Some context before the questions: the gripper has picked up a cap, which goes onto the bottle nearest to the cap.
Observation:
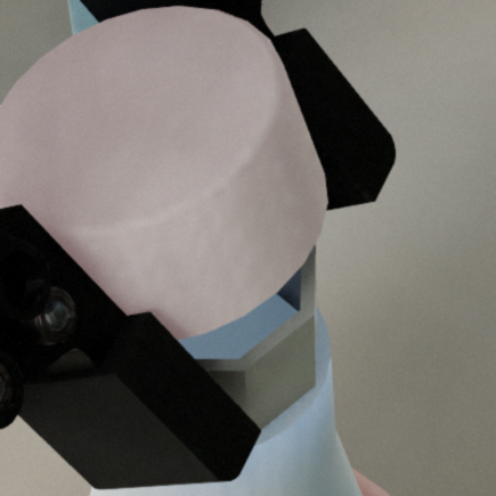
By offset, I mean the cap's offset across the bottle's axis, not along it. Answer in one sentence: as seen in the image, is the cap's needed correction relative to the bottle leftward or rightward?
Its needed correction is rightward.
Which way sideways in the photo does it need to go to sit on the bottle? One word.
right
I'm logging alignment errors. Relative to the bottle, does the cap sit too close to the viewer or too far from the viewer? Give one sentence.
It sits too far from the viewer.
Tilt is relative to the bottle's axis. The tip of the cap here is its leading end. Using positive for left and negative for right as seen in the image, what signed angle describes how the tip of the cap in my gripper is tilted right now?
-13°
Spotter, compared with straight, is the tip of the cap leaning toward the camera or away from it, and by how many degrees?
Toward the camera, 7°
